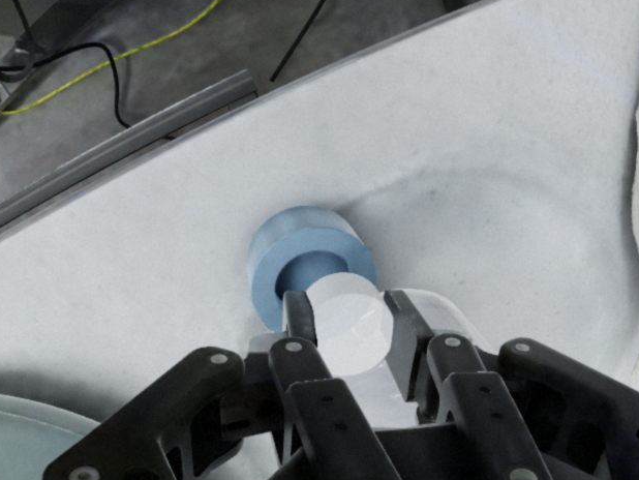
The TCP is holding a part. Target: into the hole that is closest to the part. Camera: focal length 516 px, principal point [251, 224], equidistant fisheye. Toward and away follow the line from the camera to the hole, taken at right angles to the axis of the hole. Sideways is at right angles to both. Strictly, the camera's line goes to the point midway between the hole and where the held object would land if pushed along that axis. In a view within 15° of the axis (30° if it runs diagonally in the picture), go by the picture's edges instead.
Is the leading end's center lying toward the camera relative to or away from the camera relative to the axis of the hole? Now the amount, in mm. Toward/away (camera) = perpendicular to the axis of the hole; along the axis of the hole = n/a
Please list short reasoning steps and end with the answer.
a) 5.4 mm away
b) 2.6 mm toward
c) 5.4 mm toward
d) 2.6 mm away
Leading end at [340, 312], hole at [315, 288]
Gap along the axis ≈ 18.9 mm
Pushed straight in, it lands at [329, 288]
Its miss has a component of 6.1 px away from the camera
Scale that way ≈ 2.34 px/mm
Offset = 6.1 / 2.34 = 2.6 mm
=> d
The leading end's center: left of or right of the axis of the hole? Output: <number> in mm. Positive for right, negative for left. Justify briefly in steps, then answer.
Leading end at [340, 312], hole at [315, 288]
Gap along the axis ≈ 18.9 mm
Pushed straight in, it lands at [329, 288]
Its miss has a component of 12.5 px right
Scale that way ≈ 2.68 px/mm
Offset = 12.5 / 2.68 = 4.7 mm
=> 4.7
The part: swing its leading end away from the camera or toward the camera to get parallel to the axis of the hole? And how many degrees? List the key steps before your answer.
If it were straight, the part would be seen about 32° from end-on
It's seen about 27° from end-on
Its rear end leans 32 - 27 = 5° toward the camera, so its leading end points away from the camera
=> 5 degrees toward
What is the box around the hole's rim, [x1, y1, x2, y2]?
[274, 250, 354, 323]
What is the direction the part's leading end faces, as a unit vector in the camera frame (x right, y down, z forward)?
[-0.01, -0.26, 0.97]
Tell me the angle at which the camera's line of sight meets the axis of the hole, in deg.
29
